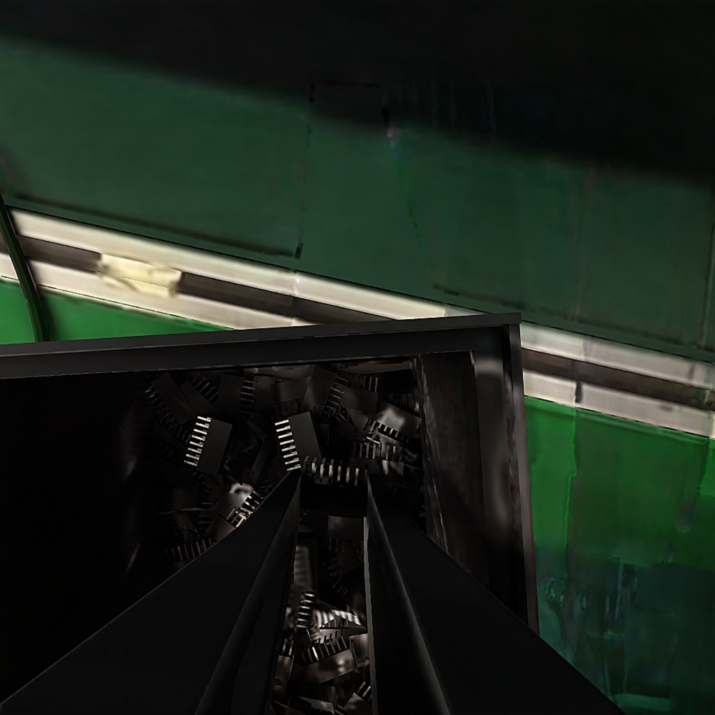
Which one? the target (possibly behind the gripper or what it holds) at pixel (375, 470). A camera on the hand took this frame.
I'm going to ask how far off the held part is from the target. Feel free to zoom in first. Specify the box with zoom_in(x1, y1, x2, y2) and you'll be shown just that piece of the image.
zoom_in(310, 400, 490, 580)
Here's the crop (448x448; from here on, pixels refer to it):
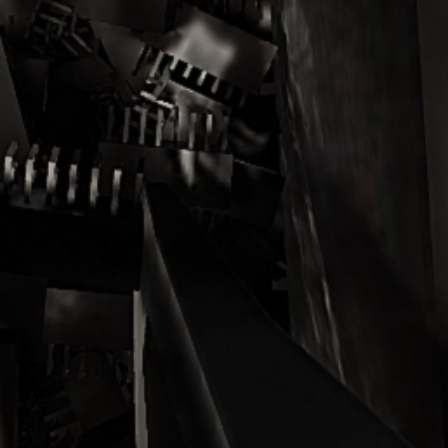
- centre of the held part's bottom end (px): (63, 202)
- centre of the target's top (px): (164, 176)
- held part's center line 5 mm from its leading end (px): (56, 224)
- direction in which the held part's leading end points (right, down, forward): [0.09, -0.17, 0.98]
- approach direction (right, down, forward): [0.02, 0.01, 1.00]
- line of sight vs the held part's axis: 29.8°
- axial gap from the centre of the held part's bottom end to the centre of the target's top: 29.8 mm
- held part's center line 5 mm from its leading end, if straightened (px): (59, 216)
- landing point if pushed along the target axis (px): (79, 138)
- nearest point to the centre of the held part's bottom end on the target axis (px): (170, 250)
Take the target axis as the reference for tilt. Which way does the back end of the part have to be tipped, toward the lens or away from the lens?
Toward the lens
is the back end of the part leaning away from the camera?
yes
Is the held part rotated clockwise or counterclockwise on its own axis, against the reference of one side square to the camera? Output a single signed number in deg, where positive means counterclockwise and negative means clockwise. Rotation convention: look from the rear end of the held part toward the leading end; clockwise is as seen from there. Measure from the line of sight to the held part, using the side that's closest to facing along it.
+10.9
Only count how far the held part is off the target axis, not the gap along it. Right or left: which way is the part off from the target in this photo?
It's off to the left.
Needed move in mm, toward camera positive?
-4.8 mm
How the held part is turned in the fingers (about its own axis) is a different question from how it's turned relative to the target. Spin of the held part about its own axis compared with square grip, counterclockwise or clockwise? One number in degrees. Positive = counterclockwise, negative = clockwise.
-1.3
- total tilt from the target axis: 11.0°
